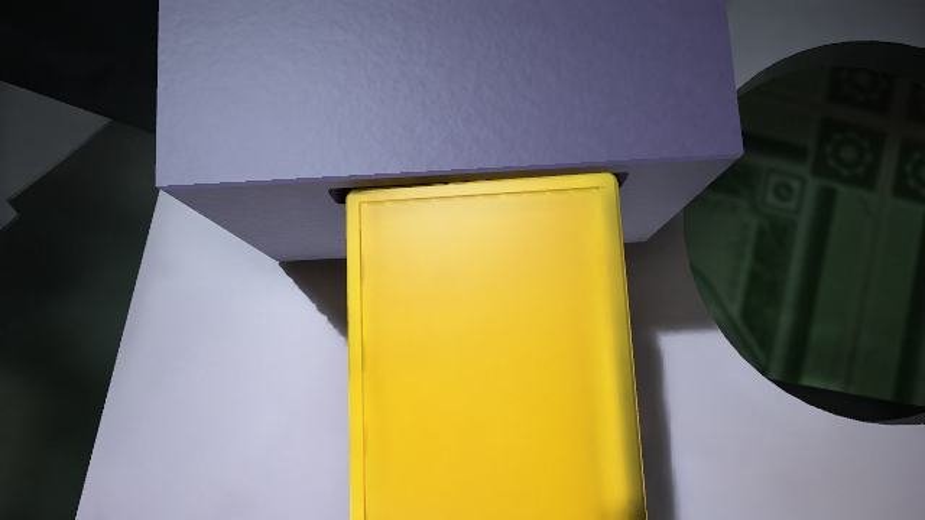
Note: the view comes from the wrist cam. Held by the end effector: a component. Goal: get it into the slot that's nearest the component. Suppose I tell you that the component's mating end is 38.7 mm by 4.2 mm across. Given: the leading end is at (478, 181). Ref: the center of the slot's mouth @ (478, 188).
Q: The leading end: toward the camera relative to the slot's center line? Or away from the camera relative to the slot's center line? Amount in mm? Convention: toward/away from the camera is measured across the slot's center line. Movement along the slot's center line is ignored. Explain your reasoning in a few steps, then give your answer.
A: Leading end at (478, 181), slot at (478, 188)
Gap along the axis ≈ 0.3 mm
Pushed straight in, it lands at (478, 179)
Its miss has a component of 9.4 px toward the camera
Scale that way ≈ 1.83 px/mm
Offset = 9.4 / 1.83 = 5.1 mm
Answer: toward, 5.1 mm

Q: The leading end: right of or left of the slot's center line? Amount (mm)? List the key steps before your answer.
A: Leading end at (478, 181), slot at (478, 188)
Gap along the axis ≈ 0.3 mm
Pushed straight in, it lands at (478, 179)
Its miss has a component of 1.0 px right
Scale that way ≈ 6.86 px/mm
Offset = 1.0 / 6.86 = 0.1 mm
Answer: right, 0.1 mm

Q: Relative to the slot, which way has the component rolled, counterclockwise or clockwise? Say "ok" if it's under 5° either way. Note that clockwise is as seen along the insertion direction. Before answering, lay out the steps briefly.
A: Across its leading end, its midline runs from (348, 191) to (615, 170)
Matched to the slot, that would run from (344, 187) to (613, 175)
So it's rolled about 7° counterclockwise
Answer: counterclockwise

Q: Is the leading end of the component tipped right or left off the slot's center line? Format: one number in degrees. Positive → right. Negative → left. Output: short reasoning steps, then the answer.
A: Leading end at (478, 181)
30 mm back along its center line: (488, 395)
If it were straight, that would be at (490, 394)
The difference has a component of 2.4 px left
At about 7.38 px/mm, that's 2.4 / 7.38 = 0.3 mm
Its back end leans asin(0.3 / 30) = 1° that way, so its leading end points right
Answer: 1
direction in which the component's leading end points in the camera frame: [-0.04, -0.98, 0.18]
